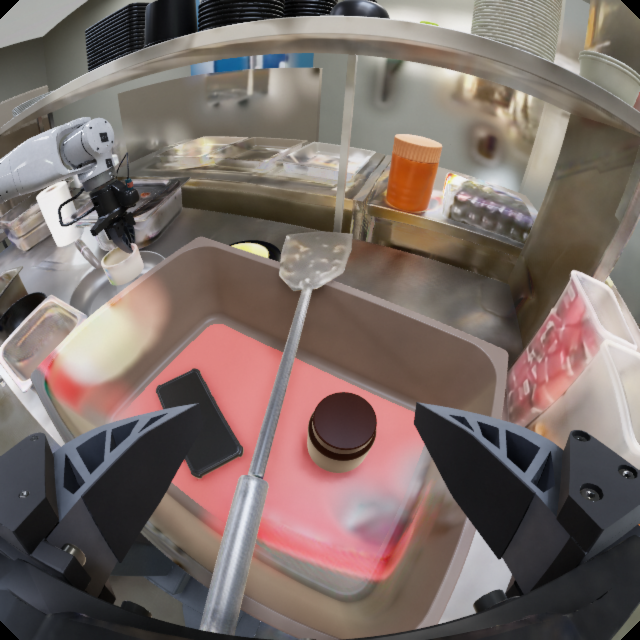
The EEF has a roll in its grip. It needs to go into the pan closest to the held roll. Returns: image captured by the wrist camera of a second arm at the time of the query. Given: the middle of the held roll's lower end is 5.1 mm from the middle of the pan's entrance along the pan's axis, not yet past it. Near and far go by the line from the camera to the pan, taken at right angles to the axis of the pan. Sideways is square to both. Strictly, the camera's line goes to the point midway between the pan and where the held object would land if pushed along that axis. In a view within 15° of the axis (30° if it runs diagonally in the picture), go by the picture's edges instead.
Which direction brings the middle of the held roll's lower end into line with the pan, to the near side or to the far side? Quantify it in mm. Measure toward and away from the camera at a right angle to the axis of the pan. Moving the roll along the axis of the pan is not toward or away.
Hard to tell from this view: probably between 24 mm to the near side and 5 mm to the near side. A closer look or another angle would help.

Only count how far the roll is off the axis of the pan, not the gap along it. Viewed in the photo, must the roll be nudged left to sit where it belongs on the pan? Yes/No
Yes

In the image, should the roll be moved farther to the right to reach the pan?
No

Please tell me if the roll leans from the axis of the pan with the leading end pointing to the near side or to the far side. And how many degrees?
2.8° to the near side

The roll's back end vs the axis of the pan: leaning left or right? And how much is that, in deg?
1.9° left
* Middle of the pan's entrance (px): (116, 283)
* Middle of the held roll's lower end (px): (126, 272)
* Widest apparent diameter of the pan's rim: 108 px
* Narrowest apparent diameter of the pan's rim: 57 px
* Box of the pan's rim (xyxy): [69, 251, 167, 324]
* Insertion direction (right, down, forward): [-0.05, 0.70, 0.71]
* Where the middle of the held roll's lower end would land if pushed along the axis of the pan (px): (127, 274)
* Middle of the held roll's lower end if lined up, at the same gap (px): (115, 281)
